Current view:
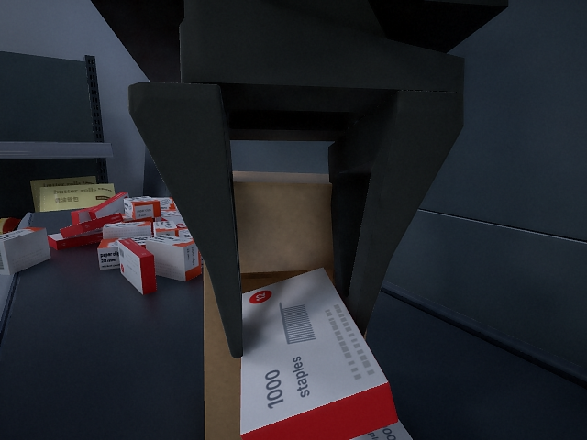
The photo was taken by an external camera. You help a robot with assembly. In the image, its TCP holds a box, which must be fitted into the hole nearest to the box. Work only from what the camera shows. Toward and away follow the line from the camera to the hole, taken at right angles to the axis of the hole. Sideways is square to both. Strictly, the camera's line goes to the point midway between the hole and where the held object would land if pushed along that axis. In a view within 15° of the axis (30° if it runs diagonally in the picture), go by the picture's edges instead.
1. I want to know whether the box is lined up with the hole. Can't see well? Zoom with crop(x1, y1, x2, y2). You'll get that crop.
crop(150, 160, 430, 440)
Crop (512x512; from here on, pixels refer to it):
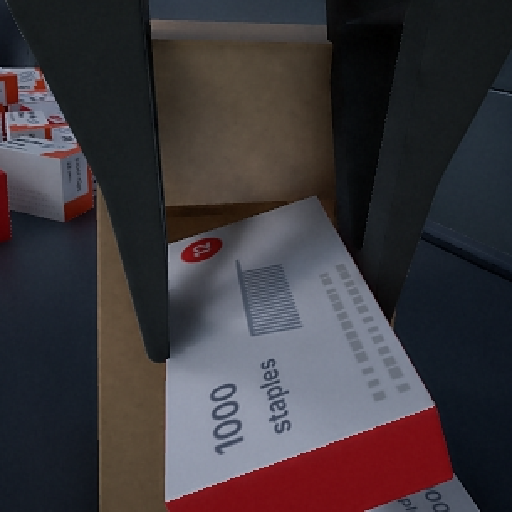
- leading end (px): [249, 243]
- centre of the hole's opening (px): [248, 239]
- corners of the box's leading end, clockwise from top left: [166, 244], [316, 194], [330, 241], [183, 291]
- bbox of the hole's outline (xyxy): [157, 198, 334, 282]
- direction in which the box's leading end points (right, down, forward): [-0.14, -0.26, 0.95]
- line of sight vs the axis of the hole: 29 degrees
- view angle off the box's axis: 28 degrees
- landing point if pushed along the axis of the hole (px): [247, 239]

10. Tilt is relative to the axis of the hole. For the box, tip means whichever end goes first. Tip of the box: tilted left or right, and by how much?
Right by 6°

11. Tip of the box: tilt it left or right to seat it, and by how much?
Left by 6°

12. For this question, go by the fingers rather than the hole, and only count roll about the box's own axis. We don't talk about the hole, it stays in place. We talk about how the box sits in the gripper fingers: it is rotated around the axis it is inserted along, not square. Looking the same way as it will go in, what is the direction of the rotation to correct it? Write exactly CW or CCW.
CW

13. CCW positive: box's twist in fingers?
+17°

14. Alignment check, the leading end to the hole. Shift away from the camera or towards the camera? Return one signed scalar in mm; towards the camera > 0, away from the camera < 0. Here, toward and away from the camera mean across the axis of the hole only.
-0.2

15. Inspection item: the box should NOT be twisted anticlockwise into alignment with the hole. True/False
True

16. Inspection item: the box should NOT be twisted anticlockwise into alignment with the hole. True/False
True
